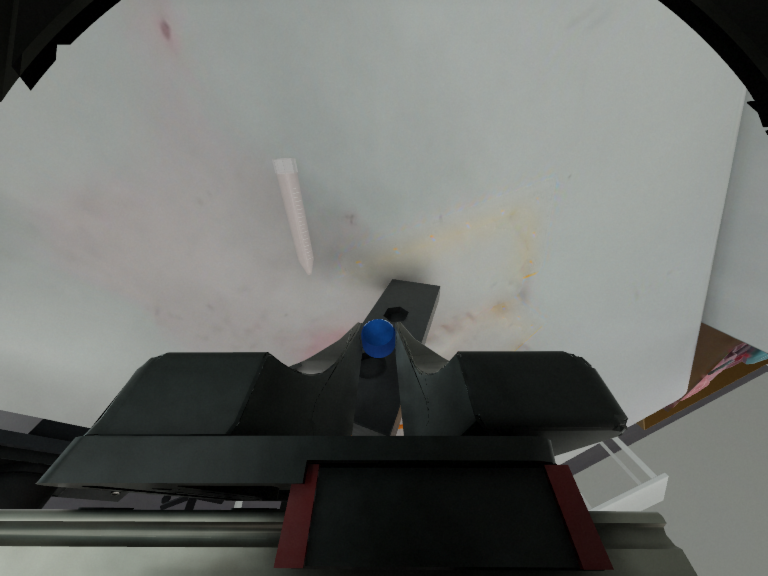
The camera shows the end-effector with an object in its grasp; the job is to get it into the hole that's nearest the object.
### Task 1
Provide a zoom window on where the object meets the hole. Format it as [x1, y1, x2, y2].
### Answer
[330, 310, 440, 420]
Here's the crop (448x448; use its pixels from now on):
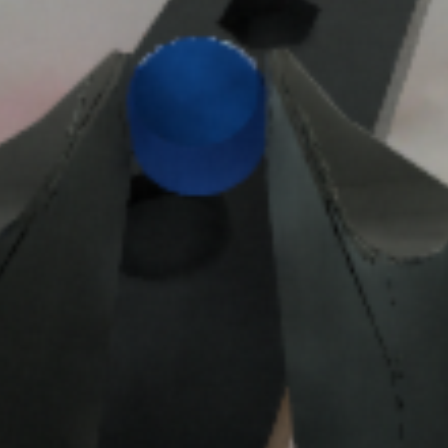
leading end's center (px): (199, 131)
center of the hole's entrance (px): (161, 221)
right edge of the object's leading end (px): (266, 122)
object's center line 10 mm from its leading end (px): (196, 98)
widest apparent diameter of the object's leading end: 136 px
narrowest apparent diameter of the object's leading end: 121 px
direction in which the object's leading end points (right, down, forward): [0.03, 0.67, 0.74]
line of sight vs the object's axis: 29 degrees
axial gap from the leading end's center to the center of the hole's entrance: 24.3 mm
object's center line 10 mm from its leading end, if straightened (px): (194, 84)
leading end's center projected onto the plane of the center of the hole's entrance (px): (208, 233)
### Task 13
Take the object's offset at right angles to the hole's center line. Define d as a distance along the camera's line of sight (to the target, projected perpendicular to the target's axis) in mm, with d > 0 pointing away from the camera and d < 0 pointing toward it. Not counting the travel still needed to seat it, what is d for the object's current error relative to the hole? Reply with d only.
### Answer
-3.9
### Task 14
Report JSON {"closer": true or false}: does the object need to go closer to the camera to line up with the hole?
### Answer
{"closer": false}
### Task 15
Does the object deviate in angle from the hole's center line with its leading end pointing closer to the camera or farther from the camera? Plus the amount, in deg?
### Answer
farther, 15 degrees
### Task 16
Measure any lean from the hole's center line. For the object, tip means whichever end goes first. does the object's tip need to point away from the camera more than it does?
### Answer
no
